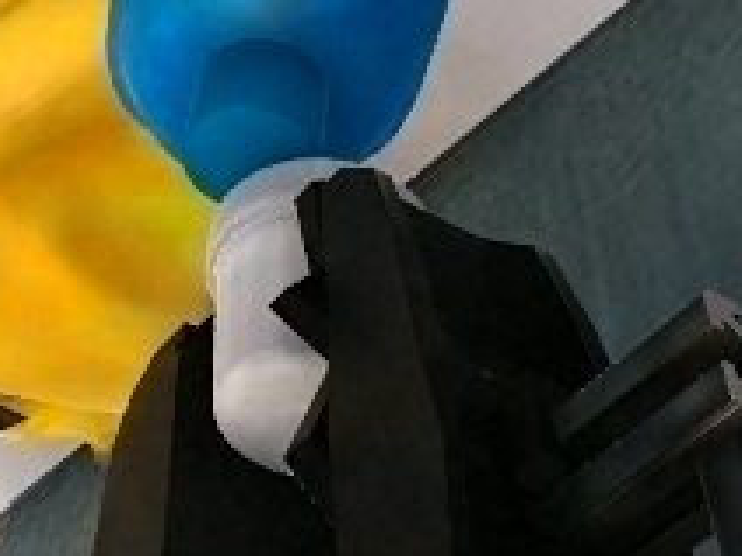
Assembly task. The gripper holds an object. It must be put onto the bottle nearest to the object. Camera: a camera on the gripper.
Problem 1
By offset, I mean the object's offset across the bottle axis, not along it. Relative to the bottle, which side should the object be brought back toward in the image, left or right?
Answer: Left
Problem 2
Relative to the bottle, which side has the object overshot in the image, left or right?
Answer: Right
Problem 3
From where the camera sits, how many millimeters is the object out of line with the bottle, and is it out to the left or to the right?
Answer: 9.0 mm, to the right
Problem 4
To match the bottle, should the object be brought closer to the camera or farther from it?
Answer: Closer
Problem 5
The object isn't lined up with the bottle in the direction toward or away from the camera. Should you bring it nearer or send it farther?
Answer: Nearer
